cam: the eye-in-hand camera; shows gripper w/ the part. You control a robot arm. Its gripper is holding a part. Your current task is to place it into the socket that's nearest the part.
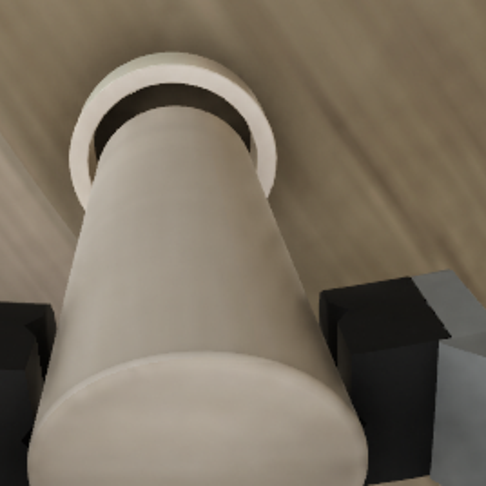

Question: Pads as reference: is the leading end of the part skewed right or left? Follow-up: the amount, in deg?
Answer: 1° left
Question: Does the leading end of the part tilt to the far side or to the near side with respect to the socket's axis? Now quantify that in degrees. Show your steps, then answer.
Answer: If it were straight, the part would be seen about 19° from end-on
It's seen about 19° from end-on
Its rear end leans 19 - 19 = 0°
So: 0°
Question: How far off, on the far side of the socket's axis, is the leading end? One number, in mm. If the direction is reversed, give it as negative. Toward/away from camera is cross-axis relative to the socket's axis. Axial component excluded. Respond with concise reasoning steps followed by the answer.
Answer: Leading end at [174, 178], socket at [172, 163]
Gap along the axis ≈ 4.1 mm
Pushed straight in, it lands at [174, 171]
Its miss has a component of 8.0 px to the far side
Scale that way ≈ 4.76 px/mm
Offset = 8.0 / 4.76 = 1.7 mm
So: 1.7
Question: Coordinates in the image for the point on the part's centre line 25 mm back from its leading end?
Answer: [177, 228]
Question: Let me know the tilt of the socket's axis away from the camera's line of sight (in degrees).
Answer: 18
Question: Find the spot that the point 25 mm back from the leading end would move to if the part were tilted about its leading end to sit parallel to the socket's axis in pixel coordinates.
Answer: [176, 226]
